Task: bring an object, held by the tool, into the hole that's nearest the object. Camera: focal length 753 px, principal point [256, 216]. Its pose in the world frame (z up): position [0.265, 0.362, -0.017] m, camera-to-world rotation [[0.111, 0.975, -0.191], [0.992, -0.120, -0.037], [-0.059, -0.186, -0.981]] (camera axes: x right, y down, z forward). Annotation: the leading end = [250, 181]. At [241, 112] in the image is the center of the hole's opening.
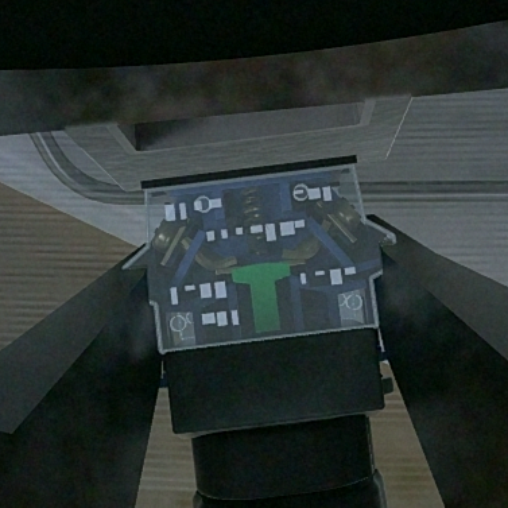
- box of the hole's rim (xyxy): [93, 60, 375, 152]
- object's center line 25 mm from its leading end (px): [269, 334]
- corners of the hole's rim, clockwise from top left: [93, 96], [375, 60], [359, 124], [137, 152]
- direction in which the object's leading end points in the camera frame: [-0.12, -0.99, 0.09]
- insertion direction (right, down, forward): [-0.11, -0.98, 0.19]

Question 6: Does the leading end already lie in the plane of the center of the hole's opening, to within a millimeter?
no
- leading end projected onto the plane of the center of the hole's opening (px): [241, 101]
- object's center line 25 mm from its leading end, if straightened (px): [267, 335]

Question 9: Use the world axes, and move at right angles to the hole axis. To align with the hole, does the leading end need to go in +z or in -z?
-z

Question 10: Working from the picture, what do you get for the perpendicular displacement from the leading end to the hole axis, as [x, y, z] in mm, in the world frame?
[0.0, -0.4, -5.4]

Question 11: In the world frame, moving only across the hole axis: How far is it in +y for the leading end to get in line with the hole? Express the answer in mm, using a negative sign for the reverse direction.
0

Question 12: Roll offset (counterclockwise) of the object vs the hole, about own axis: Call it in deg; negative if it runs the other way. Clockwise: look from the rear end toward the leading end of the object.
-2

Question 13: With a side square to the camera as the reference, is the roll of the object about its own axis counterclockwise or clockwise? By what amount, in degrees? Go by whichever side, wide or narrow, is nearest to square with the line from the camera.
0°

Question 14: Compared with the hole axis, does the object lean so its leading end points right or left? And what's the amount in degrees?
0°

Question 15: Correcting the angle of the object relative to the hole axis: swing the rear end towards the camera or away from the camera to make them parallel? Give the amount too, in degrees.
6° towards

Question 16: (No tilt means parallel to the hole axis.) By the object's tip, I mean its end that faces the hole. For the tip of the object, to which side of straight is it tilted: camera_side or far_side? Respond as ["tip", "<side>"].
["tip", "camera_side"]

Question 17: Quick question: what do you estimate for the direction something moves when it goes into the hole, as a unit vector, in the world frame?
[-1.00, 0.00, 0.00]

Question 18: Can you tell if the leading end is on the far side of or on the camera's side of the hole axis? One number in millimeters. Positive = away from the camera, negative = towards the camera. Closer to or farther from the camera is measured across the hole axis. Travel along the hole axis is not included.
-5

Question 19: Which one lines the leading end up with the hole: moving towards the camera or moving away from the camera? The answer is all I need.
away

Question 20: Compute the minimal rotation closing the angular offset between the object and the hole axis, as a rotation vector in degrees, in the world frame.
[0, -6, 0]
